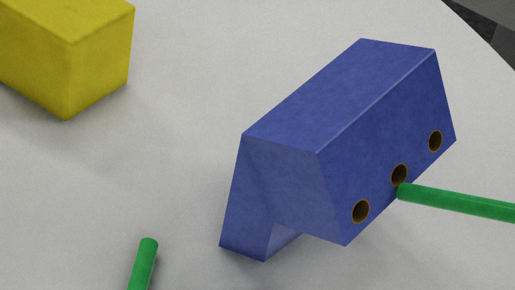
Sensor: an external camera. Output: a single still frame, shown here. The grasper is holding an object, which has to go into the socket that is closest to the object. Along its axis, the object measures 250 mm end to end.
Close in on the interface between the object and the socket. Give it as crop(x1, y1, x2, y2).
crop(360, 140, 460, 240)
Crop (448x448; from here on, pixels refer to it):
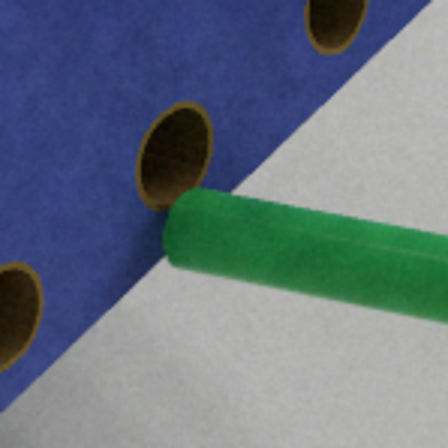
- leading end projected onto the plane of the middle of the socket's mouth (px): (170,223)
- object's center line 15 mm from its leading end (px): (317,255)

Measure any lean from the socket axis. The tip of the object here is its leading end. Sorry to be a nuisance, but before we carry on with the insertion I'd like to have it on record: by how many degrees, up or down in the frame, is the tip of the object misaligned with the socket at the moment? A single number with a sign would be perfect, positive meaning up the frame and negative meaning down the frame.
-3°

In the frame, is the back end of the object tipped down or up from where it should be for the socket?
up

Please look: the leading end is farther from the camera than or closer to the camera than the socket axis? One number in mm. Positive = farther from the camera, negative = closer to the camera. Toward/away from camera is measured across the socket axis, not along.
2.2

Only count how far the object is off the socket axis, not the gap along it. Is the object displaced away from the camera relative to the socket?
Yes
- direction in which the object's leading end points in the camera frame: [-0.69, -0.14, 0.71]
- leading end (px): (191,229)
